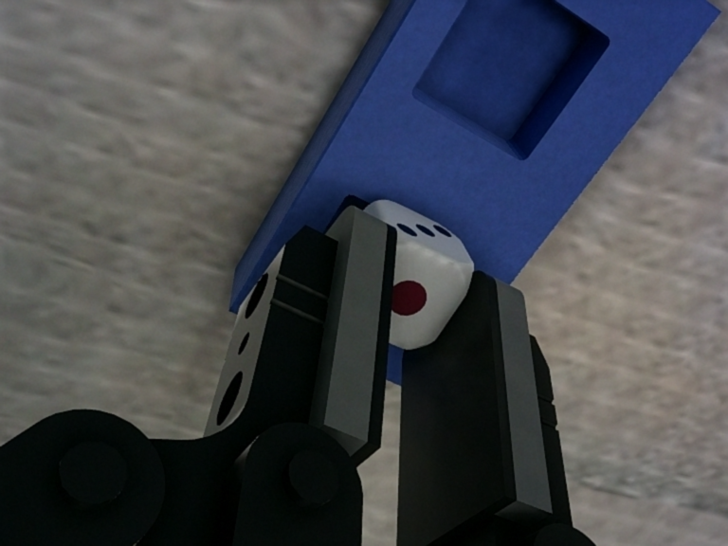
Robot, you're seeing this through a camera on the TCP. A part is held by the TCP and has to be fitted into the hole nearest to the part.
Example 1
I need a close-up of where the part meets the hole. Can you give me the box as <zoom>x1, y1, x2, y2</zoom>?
<zoom>250, 70, 580, 400</zoom>
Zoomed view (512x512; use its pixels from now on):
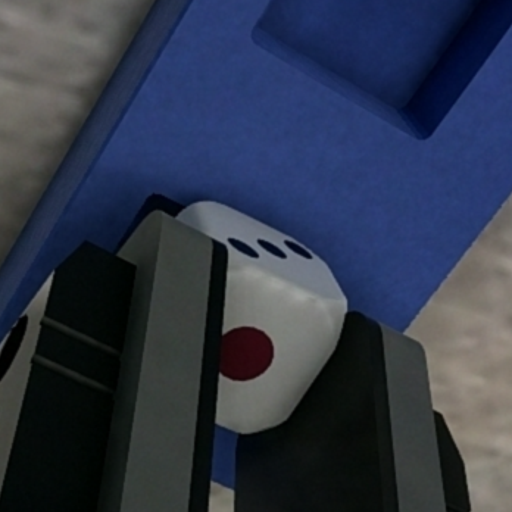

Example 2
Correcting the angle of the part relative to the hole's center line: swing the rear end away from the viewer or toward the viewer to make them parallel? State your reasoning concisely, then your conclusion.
Leading end at (219, 282)
10 mm back along its center line: (233, 324)
If it were straight, that would be at (231, 330)
The difference has a component of 4.4 px toward the viewer
At about 8.8 px/mm, that's 4.4 / 8.8 = 0.5 mm
Its rear end leans asin(0.5 / 10) = 3° that way, so its leading end points away from the viewer
So: away

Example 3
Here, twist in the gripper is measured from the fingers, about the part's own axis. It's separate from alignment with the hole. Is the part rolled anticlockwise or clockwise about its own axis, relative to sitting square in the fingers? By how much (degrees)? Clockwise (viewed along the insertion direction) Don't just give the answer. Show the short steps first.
Across its leading end, its midline runs from (183, 343) to (257, 218)
Square in the fingers, that would run from (181, 342) to (259, 219)
So it's rolled about 2° anticlockwise
So: 2° anticlockwise

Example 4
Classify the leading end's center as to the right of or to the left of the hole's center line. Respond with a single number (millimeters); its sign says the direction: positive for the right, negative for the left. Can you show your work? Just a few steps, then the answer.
Leading end at (219, 282), hole at (188, 316)
Gap along the axis ≈ 1.2 mm
Pushed straight in, it lands at (218, 277)
Its miss has a component of 37.5 px to the right
Scale that way ≈ 9.34 px/mm
Offset = 37.5 / 9.34 = 4.0 mm
So: 4.0

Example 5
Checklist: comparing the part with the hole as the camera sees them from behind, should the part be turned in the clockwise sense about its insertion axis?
Yes

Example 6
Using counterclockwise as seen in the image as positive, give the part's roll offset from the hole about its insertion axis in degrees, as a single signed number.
2

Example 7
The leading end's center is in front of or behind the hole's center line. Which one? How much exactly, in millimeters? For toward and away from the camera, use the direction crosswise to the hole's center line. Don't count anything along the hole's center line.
3.9 mm in front

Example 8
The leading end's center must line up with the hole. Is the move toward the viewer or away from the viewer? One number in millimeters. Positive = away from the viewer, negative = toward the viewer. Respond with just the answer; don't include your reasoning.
3.9

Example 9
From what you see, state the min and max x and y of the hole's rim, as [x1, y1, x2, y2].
[51, 189, 327, 428]

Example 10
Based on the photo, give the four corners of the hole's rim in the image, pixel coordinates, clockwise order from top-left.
(152, 189), (327, 280), (219, 428), (51, 351)

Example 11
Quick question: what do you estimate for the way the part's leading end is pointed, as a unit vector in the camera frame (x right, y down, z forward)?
[-0.10, -0.44, 0.89]

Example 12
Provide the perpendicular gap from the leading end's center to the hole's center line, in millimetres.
5.6
